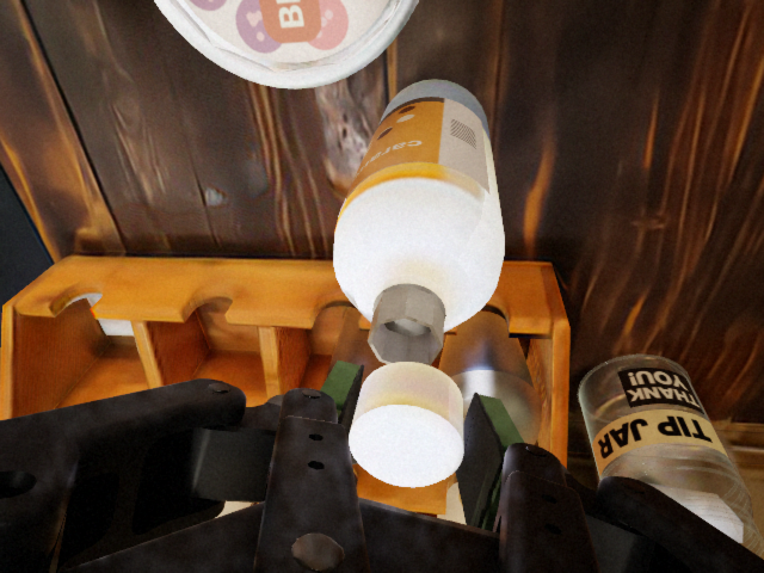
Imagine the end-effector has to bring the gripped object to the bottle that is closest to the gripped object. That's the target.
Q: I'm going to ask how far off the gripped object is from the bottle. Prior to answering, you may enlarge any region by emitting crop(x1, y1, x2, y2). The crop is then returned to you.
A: crop(320, 240, 550, 470)
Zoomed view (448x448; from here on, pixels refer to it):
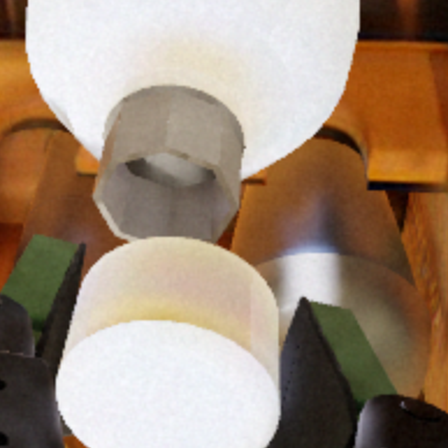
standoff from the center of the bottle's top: 26 mm
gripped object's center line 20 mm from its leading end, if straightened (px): (165, 423)
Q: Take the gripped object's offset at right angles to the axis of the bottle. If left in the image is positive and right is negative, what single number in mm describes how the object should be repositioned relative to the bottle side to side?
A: +4 mm
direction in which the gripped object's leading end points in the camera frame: [0.14, -0.49, 0.86]
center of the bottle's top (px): (165, 202)
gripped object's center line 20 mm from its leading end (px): (164, 412)
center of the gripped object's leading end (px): (176, 315)
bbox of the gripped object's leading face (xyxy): [78, 236, 278, 386]
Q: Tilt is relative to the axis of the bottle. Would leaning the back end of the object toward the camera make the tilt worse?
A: Yes
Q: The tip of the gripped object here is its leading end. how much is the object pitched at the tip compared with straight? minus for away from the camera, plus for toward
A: -7°
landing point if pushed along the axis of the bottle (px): (188, 206)
